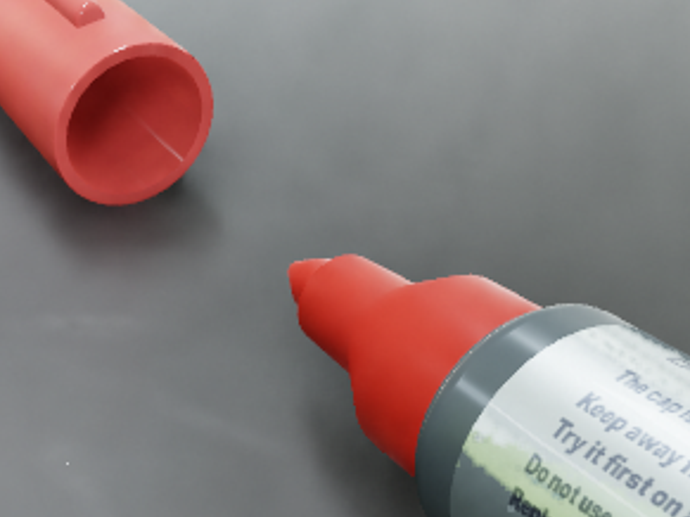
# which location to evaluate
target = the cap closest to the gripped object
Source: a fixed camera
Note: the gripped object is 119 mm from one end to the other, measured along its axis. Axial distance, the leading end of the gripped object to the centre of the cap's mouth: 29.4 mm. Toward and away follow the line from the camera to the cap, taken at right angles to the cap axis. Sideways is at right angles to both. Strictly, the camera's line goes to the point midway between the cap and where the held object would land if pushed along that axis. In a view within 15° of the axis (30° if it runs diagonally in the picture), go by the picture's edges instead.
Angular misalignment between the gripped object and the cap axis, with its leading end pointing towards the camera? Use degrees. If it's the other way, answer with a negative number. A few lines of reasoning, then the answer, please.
If it were straight, the gripped object would be seen about 47° from end-on
It's seen about 42° from end-on
Its rear end leans 47 - 42 = 5° towards the camera, so its leading end points away from the camera
Answer: -5

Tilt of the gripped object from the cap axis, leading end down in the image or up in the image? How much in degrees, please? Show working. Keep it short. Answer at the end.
Leading end at (293, 269)
30 mm back along its center line: (559, 449)
If it were straight, that would be at (541, 501)
The difference has a component of 49.9 px up in the image
At about 15.89 px/mm, that's 49.9 / 15.89 = 3.1 mm
Its rear end leans asin(3.1 / 30) = 6° that way, so its leading end points down in the image
Answer: Down, 6°

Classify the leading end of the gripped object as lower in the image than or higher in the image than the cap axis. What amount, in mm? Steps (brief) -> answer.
Leading end at (293, 269), cap at (135, 127)
Gap along the axis ≈ 29.4 mm
Pushed straight in, it lands at (137, 122)
Its miss has a component of 5.0 px up in the image
Scale that way ≈ 10.05 px/mm
Offset = 5.0 / 10.05 = 0.5 mm
Answer: Higher, 0.5 mm

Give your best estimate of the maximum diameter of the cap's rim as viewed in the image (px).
151 px

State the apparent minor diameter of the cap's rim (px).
119 px

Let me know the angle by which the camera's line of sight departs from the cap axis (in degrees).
37°

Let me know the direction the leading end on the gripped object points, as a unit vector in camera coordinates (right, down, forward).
[-0.39, -0.40, 0.83]

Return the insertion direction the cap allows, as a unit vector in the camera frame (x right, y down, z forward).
[-0.38, -0.52, 0.76]

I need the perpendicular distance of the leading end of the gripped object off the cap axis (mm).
0.6 mm
